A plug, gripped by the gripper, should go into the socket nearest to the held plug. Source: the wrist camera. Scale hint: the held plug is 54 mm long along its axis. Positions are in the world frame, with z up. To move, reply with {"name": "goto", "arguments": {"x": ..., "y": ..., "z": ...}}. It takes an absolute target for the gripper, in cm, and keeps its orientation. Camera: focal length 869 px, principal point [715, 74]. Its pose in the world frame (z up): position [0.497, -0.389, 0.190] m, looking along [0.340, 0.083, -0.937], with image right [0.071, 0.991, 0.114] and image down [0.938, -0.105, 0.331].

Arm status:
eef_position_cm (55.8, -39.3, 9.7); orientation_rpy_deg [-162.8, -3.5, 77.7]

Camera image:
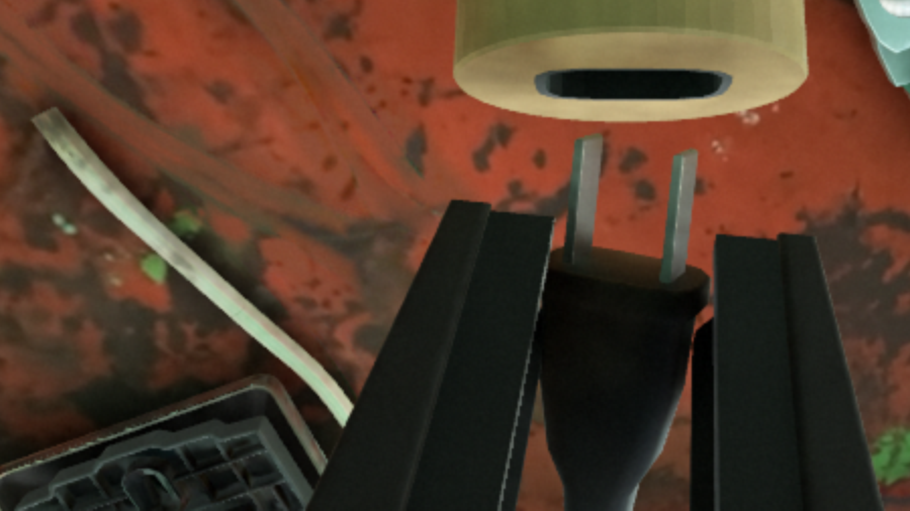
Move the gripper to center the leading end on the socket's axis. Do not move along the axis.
{"name": "goto", "arguments": {"x": 56.3, "y": -39.4, "z": 9.0}}
